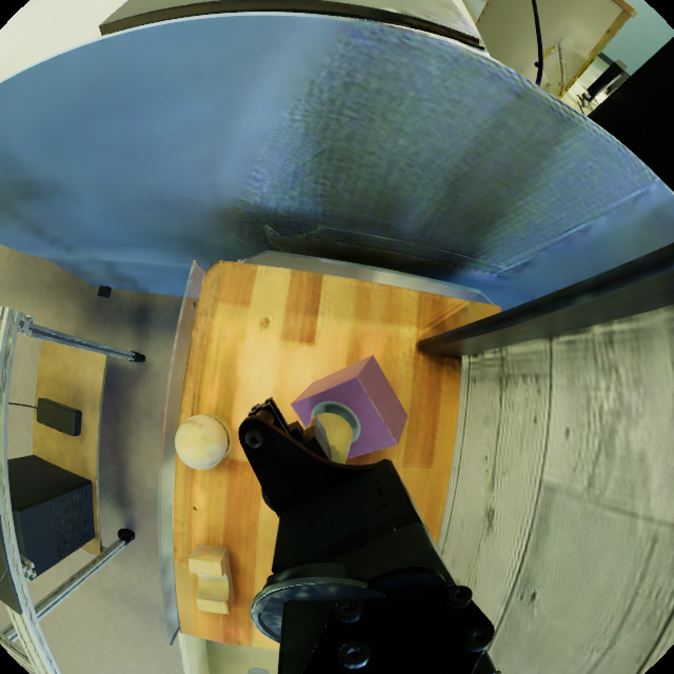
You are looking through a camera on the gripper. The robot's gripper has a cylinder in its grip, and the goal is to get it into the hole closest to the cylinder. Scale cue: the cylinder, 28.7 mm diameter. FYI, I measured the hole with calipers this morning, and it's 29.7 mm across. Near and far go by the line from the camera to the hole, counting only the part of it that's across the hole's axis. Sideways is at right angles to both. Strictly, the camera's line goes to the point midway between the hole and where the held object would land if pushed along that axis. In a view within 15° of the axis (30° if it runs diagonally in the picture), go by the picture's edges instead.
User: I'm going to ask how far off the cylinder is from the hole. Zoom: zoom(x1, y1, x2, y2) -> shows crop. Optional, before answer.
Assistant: zoom(260, 370, 370, 480)
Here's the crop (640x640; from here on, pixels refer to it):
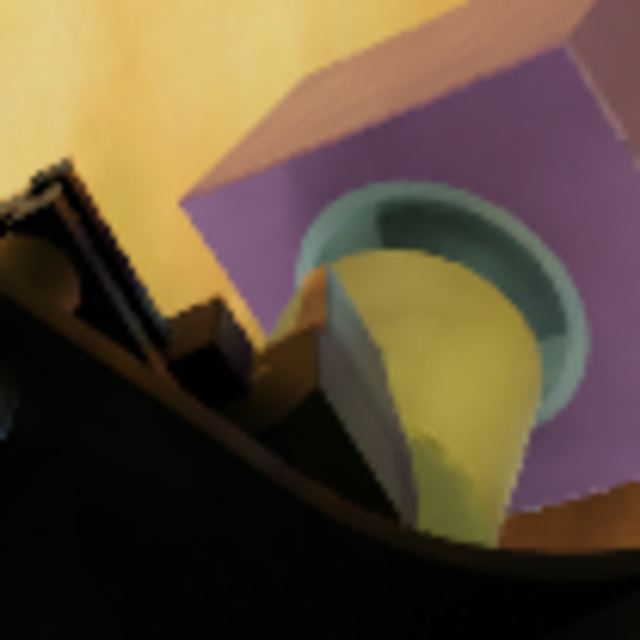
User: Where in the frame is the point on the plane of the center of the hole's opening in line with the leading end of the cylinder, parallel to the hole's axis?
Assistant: (433, 330)
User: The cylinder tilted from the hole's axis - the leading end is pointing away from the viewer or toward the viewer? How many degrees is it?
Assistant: 9° away
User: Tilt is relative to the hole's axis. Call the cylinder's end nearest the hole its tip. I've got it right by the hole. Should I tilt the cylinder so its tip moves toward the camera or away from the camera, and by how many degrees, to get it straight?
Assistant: Tip toward the camera, 9°
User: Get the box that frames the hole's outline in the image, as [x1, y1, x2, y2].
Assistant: [314, 198, 569, 424]
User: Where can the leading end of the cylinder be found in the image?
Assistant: (408, 366)
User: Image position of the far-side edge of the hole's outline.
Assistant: (382, 394)
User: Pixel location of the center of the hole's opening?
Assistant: (438, 315)
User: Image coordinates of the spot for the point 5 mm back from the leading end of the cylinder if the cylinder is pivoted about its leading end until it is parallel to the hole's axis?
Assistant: (389, 392)
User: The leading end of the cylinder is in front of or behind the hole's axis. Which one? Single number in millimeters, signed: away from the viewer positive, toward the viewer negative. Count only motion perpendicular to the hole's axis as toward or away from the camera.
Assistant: 2
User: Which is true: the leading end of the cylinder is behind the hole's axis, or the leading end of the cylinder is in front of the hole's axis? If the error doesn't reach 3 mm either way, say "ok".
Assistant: ok
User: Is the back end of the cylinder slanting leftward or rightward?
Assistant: It slants rightward.
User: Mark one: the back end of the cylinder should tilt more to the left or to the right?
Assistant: left
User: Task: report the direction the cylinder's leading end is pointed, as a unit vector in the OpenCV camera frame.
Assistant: [0.20, -0.25, 0.95]
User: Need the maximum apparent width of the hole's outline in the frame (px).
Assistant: 273
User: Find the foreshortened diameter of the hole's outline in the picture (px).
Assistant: 204
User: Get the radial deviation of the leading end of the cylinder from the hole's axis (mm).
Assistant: 2
